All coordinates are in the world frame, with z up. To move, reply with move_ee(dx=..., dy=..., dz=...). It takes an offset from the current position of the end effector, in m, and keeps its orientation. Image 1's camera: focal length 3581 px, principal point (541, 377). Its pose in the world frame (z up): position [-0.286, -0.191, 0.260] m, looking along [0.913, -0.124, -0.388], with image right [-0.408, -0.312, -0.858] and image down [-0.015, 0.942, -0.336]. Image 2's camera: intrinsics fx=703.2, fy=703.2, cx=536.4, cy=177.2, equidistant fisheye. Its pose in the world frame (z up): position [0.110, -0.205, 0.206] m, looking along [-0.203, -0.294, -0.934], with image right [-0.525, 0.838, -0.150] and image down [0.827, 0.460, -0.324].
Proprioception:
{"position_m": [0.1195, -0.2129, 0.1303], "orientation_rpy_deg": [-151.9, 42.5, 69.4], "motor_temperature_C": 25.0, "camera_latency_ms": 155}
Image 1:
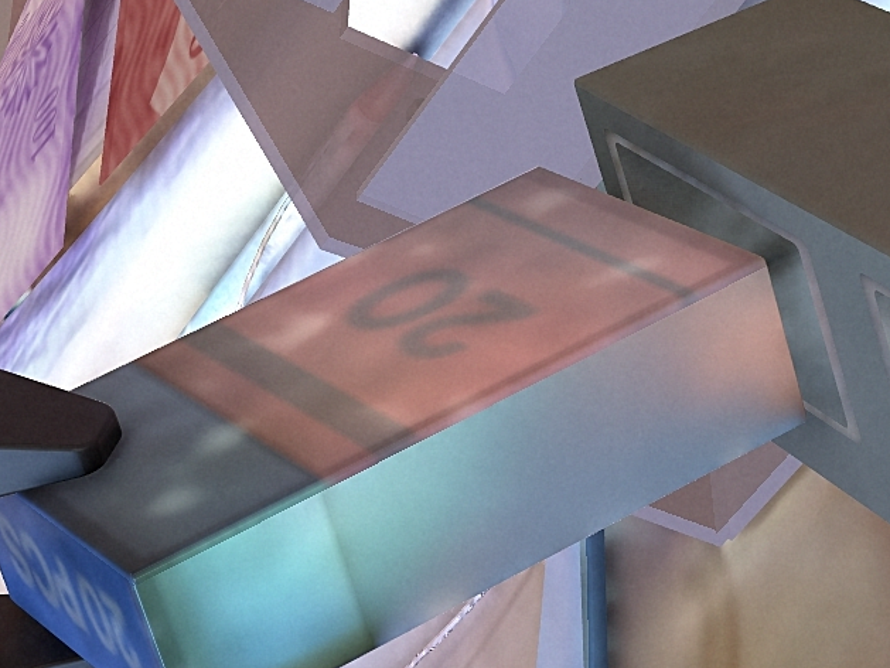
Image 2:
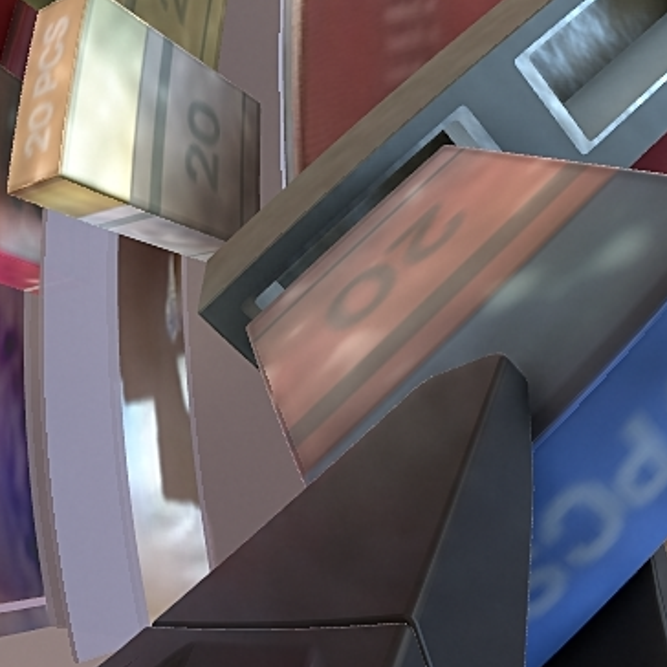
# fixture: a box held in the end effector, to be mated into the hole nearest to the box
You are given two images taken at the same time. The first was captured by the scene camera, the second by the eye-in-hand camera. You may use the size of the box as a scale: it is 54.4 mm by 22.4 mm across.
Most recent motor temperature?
25.0 C
